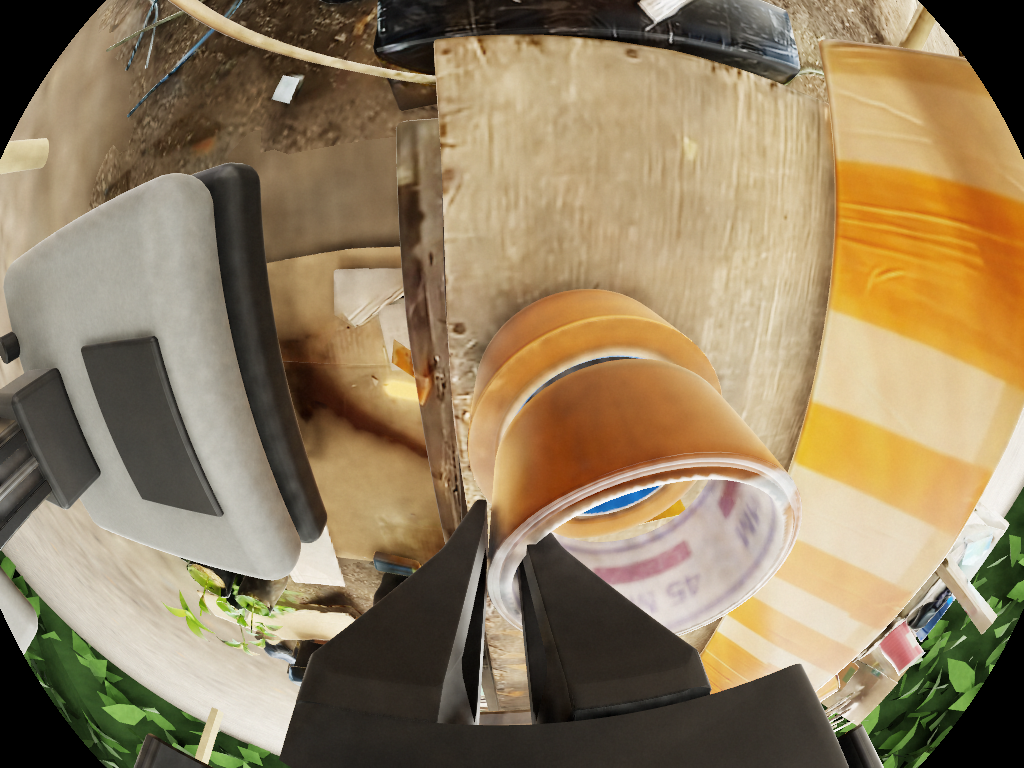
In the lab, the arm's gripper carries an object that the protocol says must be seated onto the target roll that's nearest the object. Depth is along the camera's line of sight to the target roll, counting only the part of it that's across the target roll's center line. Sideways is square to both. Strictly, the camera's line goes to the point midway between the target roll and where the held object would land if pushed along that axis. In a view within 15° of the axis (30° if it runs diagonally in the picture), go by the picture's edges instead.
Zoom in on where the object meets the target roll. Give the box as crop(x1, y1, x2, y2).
crop(310, 250, 730, 670)
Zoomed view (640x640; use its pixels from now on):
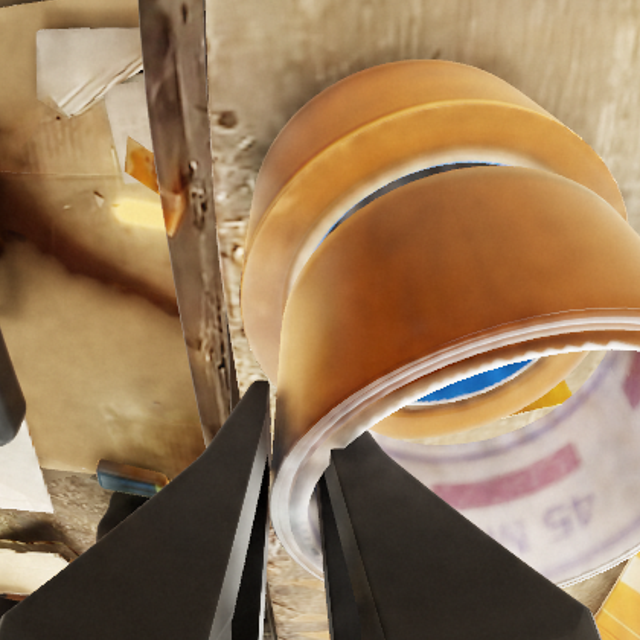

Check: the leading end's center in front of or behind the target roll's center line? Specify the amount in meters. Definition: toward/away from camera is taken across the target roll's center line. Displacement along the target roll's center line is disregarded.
0.001 m in front
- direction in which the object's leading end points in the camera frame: [0.04, -0.47, 0.88]

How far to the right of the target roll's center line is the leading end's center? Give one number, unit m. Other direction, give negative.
0.001

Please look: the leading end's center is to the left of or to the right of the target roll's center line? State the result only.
right
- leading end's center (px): (471, 341)
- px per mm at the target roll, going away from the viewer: 3.0

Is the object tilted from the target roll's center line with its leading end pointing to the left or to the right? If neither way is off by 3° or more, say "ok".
right

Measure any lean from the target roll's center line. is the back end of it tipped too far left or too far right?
left
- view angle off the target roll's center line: 38°
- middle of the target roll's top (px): (448, 302)
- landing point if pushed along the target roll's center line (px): (452, 297)
